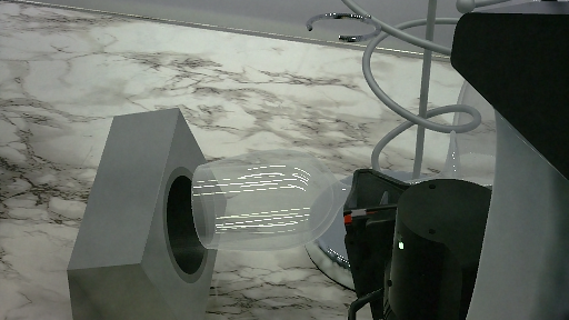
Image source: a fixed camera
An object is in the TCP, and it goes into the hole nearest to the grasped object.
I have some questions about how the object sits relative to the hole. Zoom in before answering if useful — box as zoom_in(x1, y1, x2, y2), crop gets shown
zoom_in(120, 40, 400, 320)
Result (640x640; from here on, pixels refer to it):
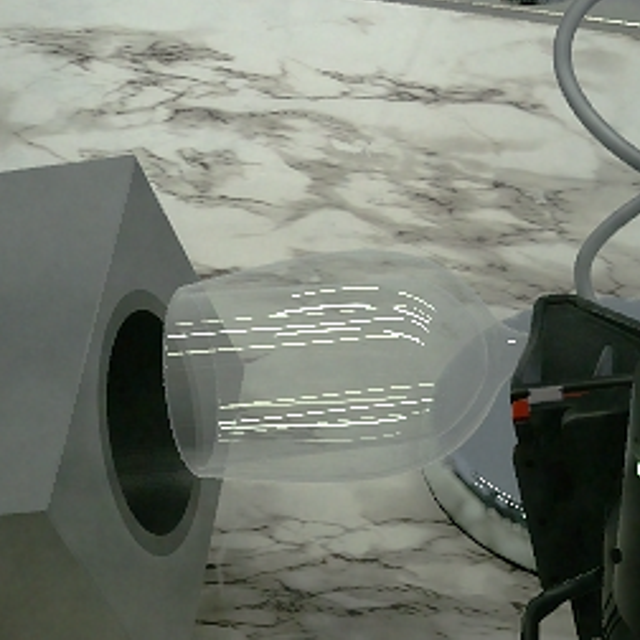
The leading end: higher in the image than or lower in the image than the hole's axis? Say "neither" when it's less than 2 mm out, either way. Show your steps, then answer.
Leading end at (191, 381), hole at (153, 422)
Gap along the axis ≈ 13.3 mm
Pushed straight in, it lands at (151, 385)
Its miss has a component of 36.5 px toward the top of the picture
Scale that way ≈ 3.24 px/mm
Offset = 36.5 / 3.24 = 11.3 mm
=> higher
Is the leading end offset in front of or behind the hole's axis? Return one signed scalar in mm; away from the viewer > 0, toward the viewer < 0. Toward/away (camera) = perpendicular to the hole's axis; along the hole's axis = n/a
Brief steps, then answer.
Leading end at (191, 381), hole at (153, 422)
Gap along the axis ≈ 13.3 mm
Pushed straight in, it lands at (151, 385)
Its miss has a component of 1.8 px away from the viewer
Scale that way ≈ 1.24 px/mm
Offset = 1.8 / 1.24 = 1.5 mm
=> 1.5
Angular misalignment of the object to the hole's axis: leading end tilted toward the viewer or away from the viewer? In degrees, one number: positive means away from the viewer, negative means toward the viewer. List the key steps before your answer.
If it were straight, the object would be seen about 68° from end-on
It's seen about 74° from end-on
Its rear end leans 74 - 68 = 6° away from the viewer, so its leading end points toward the viewer
=> -6
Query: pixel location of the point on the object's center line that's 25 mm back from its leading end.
(269, 373)
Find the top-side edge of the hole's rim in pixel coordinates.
(141, 309)
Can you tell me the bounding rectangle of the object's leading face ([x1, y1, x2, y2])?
[162, 286, 218, 476]
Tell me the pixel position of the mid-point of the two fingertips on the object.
(589, 319)
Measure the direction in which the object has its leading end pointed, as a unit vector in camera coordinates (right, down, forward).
[-0.97, 0.10, 0.20]
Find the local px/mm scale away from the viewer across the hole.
1.2
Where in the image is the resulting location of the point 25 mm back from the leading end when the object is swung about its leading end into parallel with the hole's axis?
(267, 373)
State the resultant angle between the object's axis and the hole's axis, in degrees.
5
